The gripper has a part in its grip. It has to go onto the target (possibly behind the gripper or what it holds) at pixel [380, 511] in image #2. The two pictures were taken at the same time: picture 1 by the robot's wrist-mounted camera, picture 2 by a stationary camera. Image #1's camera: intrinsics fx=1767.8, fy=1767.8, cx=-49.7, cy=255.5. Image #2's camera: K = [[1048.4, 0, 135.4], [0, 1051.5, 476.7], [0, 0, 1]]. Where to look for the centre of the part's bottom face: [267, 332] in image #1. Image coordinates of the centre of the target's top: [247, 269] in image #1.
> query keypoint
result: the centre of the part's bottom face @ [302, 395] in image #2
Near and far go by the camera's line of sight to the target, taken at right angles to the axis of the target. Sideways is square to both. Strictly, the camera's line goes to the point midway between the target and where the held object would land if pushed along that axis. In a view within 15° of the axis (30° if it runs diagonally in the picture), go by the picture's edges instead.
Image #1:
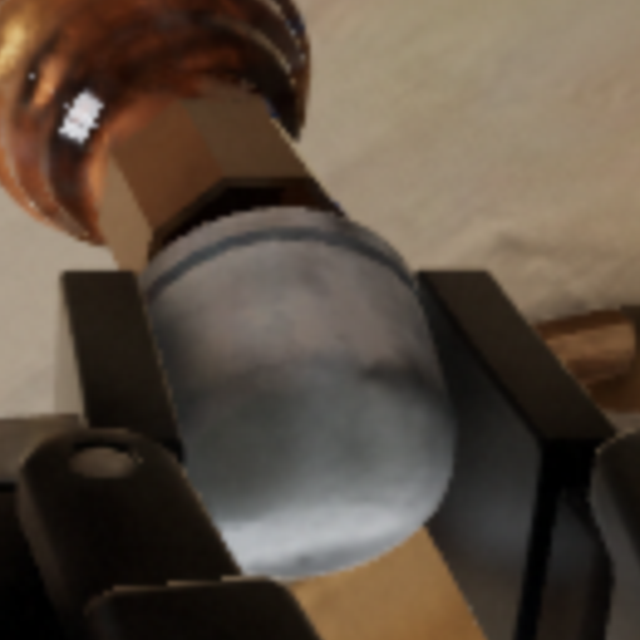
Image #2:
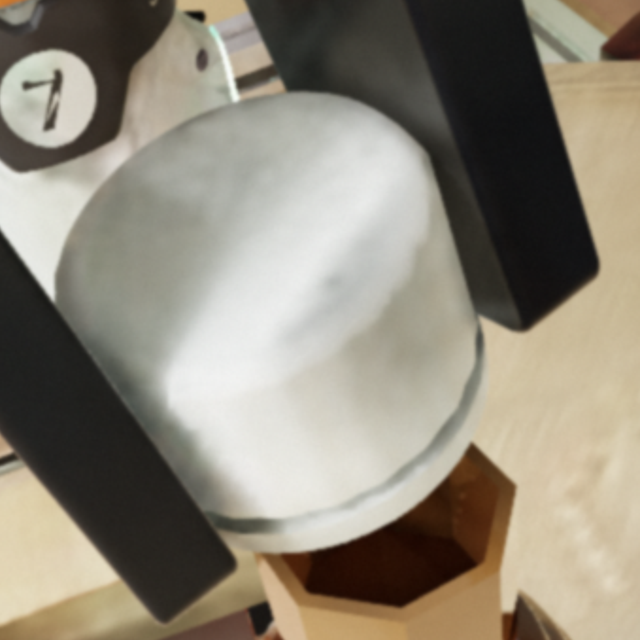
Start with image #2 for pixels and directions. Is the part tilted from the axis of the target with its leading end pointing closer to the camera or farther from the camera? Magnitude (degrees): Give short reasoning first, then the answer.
Leading end at [302, 395]
20 mm back along its center line: [224, 225]
If it were straight, that would be at [258, 191]
The difference has a component of 21.3 px closer to the camera
At about 8.46 px/mm, that's 21.3 / 8.46 = 2.5 mm
Its back end leans asin(2.5 / 20) = 7° that way, so its leading end points farther from the camera
Answer: 7 degrees farther

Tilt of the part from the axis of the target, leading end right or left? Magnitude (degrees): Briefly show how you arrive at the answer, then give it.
Leading end at [302, 395]
20 mm back along its center line: [224, 225]
If it were straight, that would be at [258, 191]
The difference has a component of 37.9 px left
At about 14.77 px/mm, that's 37.9 / 14.77 = 2.6 mm
Its back end leans asin(2.6 / 20) = 7° that way, so its leading end points right
Answer: 7 degrees right

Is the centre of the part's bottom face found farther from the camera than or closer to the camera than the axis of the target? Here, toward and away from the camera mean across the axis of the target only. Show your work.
Image #2: leading end at [302, 395], target at [380, 511]
Image #1: leading end at [267, 332], target at [247, 269]
Let g be the gap along the axis, d the offset away from image #2's camera, and s the offset to the right in image #2
s ≈ -4.6 mm
In image #2 it looks 10.4 mm out along the axis: 0.63 g + 0.78 d + 0.03 s = 10.4
In image #1 it looks 6.2 mm out along the axis: 0.63 g - 0.4 d + 0.66 s = 6.2
Solving: g = 15.4 mm, d = 1.1 mm
Answer: farther
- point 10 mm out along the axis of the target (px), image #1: [279, 323]
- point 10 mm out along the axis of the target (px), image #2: [368, 438]
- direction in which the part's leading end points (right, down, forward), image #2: [0.39, 0.52, 0.77]
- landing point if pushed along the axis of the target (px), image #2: [327, 511]
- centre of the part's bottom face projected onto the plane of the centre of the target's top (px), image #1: [218, 246]

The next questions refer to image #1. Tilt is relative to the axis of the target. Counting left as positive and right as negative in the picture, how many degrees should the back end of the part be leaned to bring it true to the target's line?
-10°

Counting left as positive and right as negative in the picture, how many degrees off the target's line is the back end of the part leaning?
10°
